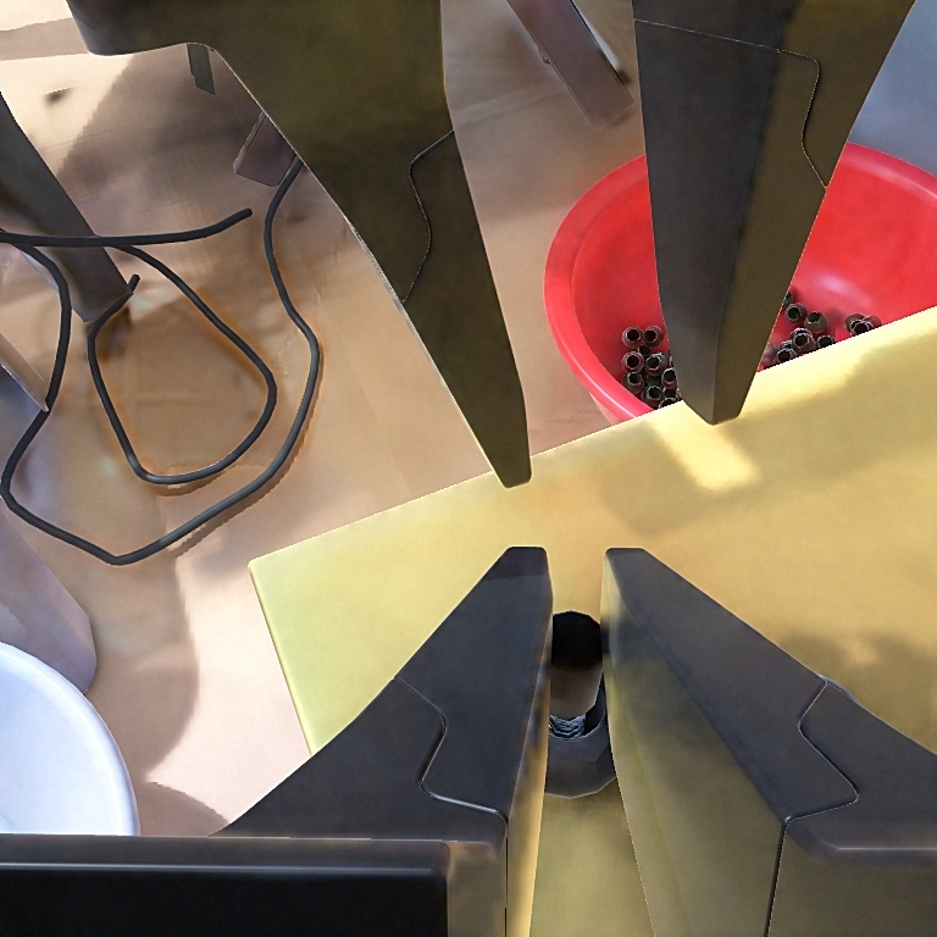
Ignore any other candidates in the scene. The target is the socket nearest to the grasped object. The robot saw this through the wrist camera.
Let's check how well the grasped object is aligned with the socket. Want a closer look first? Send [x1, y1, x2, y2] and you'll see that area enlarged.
[450, 590, 620, 760]
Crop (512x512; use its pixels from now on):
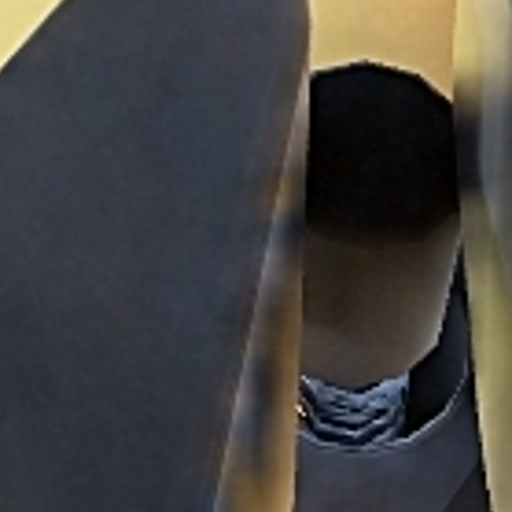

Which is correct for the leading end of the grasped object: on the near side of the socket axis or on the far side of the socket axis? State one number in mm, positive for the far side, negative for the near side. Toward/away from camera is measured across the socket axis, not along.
-0.4

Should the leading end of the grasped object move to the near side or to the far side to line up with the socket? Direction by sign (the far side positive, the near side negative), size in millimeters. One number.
0.4

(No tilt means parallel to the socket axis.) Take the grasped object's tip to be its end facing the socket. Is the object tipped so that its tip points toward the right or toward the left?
Its tip points toward the left.

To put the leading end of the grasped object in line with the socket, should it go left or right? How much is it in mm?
Right, 0.4 mm

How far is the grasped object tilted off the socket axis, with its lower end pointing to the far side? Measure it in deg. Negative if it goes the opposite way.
-2.3
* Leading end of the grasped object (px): (347, 301)
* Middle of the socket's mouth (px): (356, 335)
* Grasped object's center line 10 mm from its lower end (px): (364, 182)
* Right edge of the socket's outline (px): (470, 346)
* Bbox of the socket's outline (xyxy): [243, 230, 467, 445]
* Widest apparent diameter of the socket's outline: 226 px
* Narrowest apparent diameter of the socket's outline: 210 px
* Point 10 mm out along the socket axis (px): (363, 231)
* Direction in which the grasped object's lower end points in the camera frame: [0.01, 0.61, 0.79]
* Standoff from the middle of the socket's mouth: 4.2 mm
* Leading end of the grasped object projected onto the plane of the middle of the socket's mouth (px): (344, 343)
